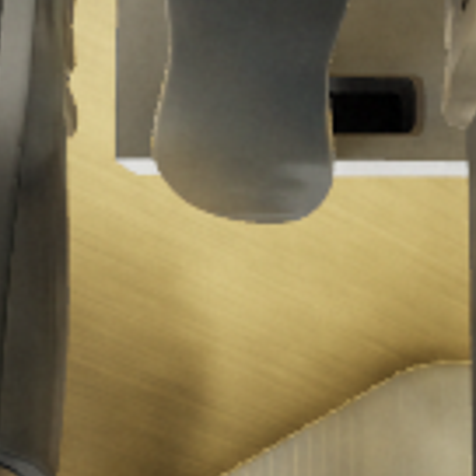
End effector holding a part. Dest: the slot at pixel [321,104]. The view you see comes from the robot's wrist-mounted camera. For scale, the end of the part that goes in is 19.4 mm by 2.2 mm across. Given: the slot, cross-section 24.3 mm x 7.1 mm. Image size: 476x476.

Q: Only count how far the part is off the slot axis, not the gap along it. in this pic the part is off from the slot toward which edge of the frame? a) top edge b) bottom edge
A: b

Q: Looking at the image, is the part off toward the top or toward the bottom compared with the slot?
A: It's off toward the bottom of the image.

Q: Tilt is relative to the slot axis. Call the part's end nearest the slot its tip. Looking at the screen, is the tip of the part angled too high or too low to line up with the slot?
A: Too low

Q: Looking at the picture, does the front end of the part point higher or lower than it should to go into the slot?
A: lower

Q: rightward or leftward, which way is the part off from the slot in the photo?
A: leftward

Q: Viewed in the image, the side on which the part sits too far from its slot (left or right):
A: Left

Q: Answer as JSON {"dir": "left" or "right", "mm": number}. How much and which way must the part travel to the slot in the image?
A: {"dir": "right", "mm": 10.0}

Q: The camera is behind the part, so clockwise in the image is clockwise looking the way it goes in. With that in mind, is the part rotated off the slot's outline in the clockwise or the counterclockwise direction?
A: It's rotated off in the clockwise direction.

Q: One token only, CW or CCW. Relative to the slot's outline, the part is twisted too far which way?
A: CW

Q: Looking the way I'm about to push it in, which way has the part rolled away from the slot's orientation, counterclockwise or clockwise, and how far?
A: Clockwise, 9°.
